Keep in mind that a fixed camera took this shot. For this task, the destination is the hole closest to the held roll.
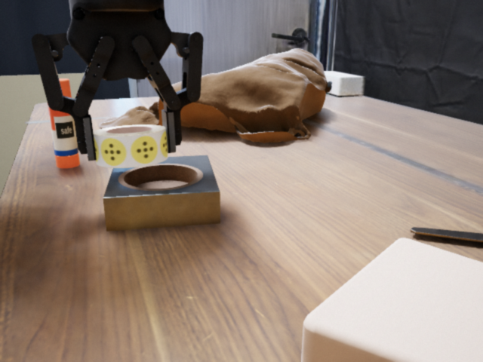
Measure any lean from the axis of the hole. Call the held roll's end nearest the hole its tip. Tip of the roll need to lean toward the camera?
No

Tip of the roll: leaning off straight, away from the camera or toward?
Toward

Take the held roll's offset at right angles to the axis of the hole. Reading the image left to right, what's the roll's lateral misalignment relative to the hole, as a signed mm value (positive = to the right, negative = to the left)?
-24 mm

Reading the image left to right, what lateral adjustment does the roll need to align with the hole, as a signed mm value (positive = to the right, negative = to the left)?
+24 mm

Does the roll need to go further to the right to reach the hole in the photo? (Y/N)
Y
